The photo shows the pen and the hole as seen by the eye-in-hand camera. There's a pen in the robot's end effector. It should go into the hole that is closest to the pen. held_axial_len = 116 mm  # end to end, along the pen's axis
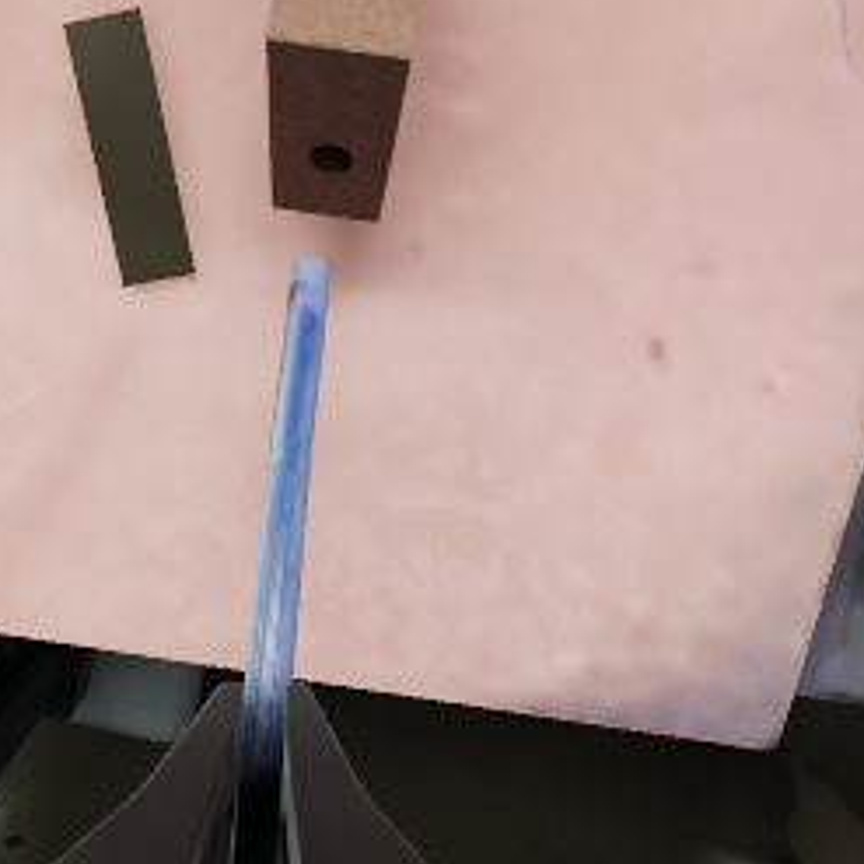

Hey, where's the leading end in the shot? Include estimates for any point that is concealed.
x=311, y=269
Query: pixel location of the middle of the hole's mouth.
x=330, y=159
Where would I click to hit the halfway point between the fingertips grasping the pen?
x=264, y=715
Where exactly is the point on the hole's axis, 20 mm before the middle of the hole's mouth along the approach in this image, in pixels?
x=316, y=249
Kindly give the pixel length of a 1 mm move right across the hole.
5.2
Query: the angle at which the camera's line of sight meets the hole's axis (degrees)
51.7
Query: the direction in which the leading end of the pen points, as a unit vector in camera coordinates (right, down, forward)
[0.08, -0.94, 0.34]
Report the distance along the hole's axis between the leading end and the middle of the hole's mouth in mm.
22.4 mm
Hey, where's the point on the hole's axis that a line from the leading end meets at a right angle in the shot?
x=314, y=260
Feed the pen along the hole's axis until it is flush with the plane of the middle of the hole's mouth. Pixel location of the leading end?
x=326, y=169
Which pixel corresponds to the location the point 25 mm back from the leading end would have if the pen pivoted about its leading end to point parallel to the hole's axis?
x=291, y=390
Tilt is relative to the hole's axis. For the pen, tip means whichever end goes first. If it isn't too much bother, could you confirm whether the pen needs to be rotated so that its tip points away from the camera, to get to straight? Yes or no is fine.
No
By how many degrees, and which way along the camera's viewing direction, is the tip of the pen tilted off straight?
4.3° away from the camera
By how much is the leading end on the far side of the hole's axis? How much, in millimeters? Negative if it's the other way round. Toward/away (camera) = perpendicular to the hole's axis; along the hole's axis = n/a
3.1
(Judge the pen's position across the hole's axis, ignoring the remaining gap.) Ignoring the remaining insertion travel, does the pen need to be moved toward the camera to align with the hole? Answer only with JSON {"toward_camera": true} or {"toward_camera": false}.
{"toward_camera": true}
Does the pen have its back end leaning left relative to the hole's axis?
no
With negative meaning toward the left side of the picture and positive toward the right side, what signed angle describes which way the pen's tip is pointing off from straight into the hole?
-2.9°
